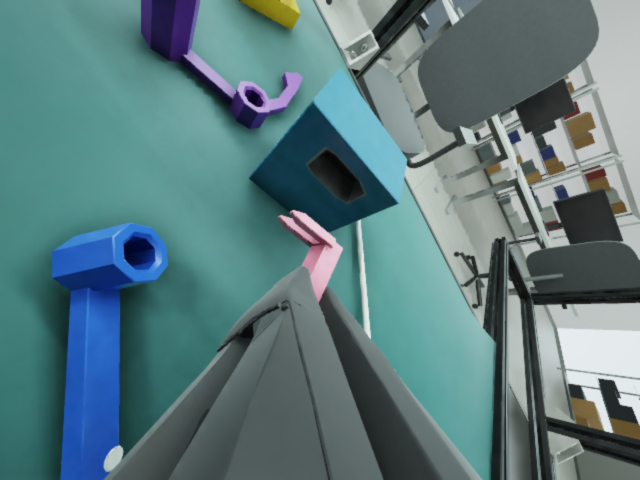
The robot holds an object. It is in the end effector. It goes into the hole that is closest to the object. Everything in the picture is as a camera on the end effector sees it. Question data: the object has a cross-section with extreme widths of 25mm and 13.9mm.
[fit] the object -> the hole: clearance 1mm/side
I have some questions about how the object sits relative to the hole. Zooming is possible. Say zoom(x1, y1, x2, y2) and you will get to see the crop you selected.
zoom(250, 110, 440, 300)
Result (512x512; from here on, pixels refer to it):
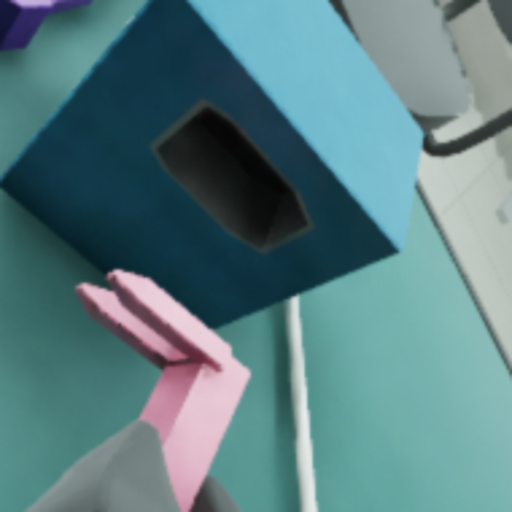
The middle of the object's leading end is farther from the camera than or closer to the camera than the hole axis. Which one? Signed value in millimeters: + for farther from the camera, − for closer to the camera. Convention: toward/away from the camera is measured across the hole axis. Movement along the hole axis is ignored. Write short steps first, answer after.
Leading end at (169, 325), hole at (234, 186)
Gap along the axis ≈ 34.1 mm
Pushed straight in, it lands at (237, 176)
Its miss has a component of 10.1 px closer to the camera
Scale that way ≈ 4.64 px/mm
Offset = 10.1 / 4.64 = 2.2 mm
Answer: -2.2
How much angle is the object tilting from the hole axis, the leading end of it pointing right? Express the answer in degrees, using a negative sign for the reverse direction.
3
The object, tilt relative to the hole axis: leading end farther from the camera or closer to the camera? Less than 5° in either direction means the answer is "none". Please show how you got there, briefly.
Leading end at (169, 325)
10 mm back along its center line: (136, 387)
If it were straight, that would be at (143, 383)
The difference has a component of 7.0 px farther from the camera
At about 3.62 px/mm, that's 7.0 / 3.62 = 1.9 mm
Its rear end leans asin(1.9 / 10) = 11° that way, so its leading end points closer to the camera
Answer: closer
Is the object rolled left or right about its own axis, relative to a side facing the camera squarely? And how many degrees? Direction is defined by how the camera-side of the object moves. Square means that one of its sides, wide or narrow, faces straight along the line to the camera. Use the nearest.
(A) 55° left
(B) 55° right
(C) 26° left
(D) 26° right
D
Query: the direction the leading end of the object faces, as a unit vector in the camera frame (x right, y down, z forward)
[0.42, -0.83, 0.38]
